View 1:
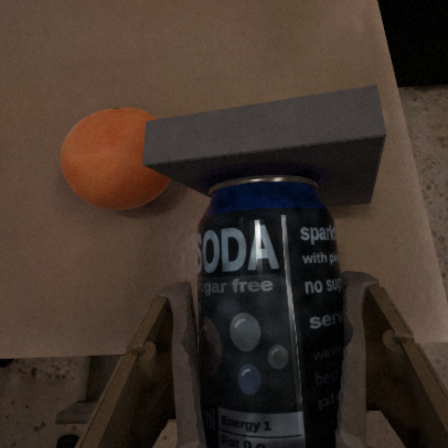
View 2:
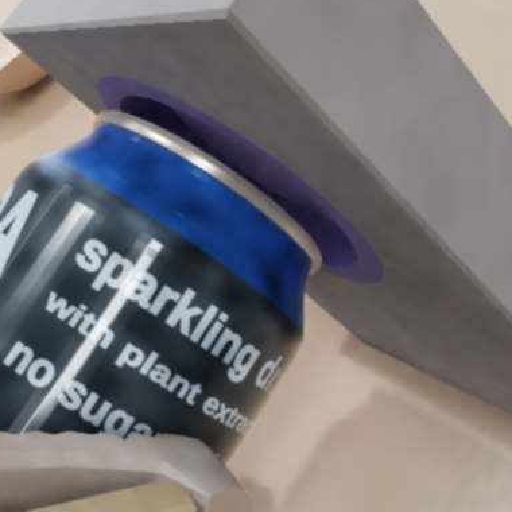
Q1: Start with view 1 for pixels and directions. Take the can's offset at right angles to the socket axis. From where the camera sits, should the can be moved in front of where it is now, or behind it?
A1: behind
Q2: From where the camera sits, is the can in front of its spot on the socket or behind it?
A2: in front
